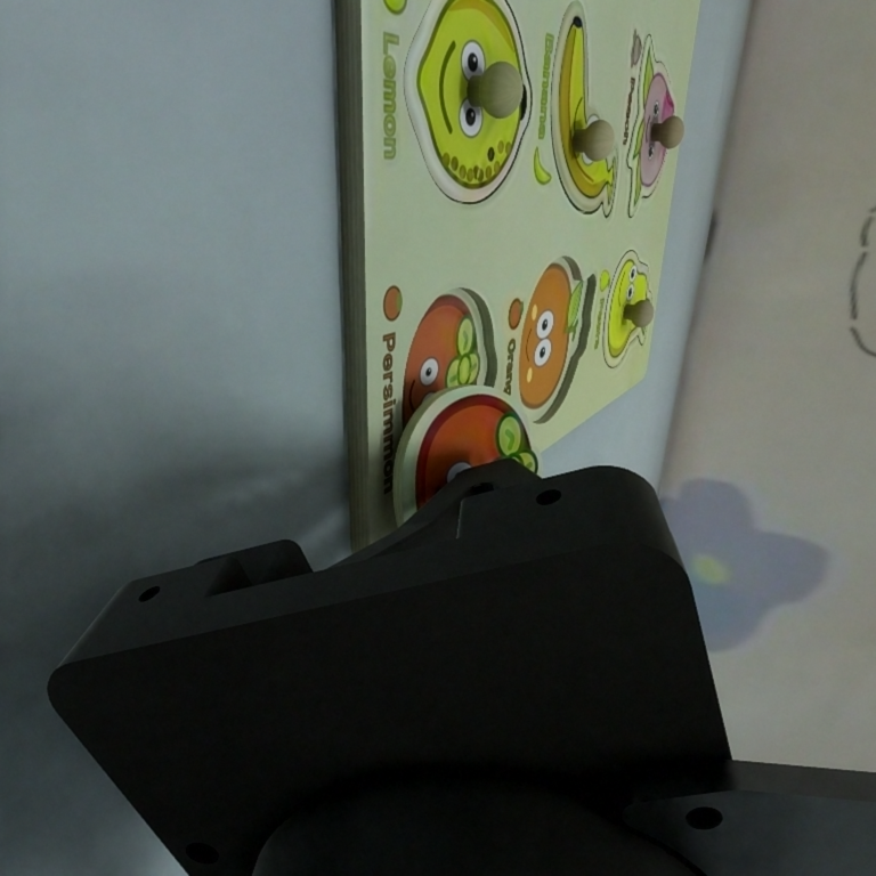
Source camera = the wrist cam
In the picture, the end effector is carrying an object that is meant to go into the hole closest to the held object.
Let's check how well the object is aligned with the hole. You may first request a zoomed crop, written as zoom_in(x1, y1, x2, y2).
zoom_in(140, 230, 670, 760)
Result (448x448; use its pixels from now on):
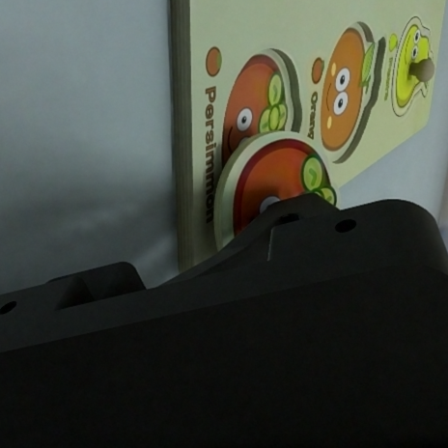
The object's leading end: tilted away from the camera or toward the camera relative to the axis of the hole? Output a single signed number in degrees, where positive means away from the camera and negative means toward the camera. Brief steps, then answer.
If it were straight, the object would be seen about 63° from end-on
It's seen about 41° from end-on
Its rear end leans 63 - 41 = 22° toward the camera, so its leading end points away from the camera
=> 22
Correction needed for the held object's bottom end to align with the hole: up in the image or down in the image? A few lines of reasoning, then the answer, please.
Leading end at (277, 214), hole at (263, 133)
Gap along the axis ≈ 13.5 mm
Pushed straight in, it lands at (241, 203)
Its miss has a component of 73.3 px down in the image
Scale that way ≈ 3.07 px/mm
Offset = 73.3 / 3.07 = 23.9 mm
=> Up
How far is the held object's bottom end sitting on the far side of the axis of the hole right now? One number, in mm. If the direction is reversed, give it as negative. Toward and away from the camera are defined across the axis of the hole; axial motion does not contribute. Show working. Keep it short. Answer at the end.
Leading end at (277, 214), hole at (263, 133)
Gap along the axis ≈ 13.5 mm
Pushed straight in, it lands at (241, 203)
Its miss has a component of 3.0 px toward the camera
Scale that way ≈ 1.56 px/mm
Offset = 3.0 / 1.56 = 1.9 mm
=> -1.9
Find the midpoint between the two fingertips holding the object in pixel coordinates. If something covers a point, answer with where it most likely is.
(301, 219)
